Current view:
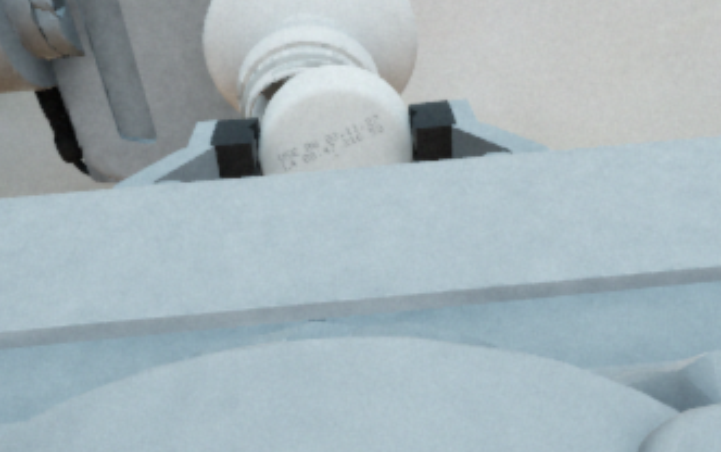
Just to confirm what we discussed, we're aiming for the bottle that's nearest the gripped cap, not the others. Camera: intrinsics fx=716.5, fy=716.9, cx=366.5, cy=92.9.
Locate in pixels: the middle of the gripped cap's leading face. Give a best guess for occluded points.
(336, 134)
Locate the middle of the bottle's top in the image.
(307, 123)
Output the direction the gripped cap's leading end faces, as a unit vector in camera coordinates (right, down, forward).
[-0.05, -0.37, 0.93]
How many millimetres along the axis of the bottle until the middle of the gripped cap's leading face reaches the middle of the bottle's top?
6.0 mm
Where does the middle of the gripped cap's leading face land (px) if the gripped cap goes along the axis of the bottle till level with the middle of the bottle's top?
(336, 121)
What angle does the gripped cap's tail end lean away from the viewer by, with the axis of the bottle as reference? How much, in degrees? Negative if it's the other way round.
-11
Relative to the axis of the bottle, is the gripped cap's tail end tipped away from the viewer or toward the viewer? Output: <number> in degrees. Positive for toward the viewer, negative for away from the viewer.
11
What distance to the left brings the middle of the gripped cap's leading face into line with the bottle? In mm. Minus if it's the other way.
7.6
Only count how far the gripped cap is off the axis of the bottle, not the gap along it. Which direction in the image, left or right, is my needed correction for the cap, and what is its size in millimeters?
Left, 7.6 mm
